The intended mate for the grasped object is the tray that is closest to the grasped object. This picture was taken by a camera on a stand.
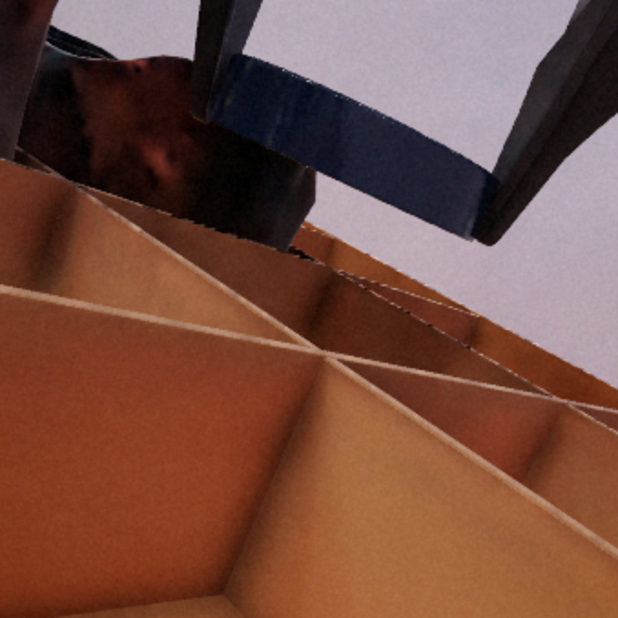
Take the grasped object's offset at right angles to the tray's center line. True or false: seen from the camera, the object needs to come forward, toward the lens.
True

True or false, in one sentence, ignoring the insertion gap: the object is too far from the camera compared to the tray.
True, it is too far from the camera.

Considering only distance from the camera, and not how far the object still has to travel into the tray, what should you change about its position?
Move it closer to the camera

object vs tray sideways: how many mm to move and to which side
7.0 mm, right

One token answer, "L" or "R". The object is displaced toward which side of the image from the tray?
L

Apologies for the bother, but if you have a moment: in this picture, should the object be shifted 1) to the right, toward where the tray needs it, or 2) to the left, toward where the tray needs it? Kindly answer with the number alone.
1
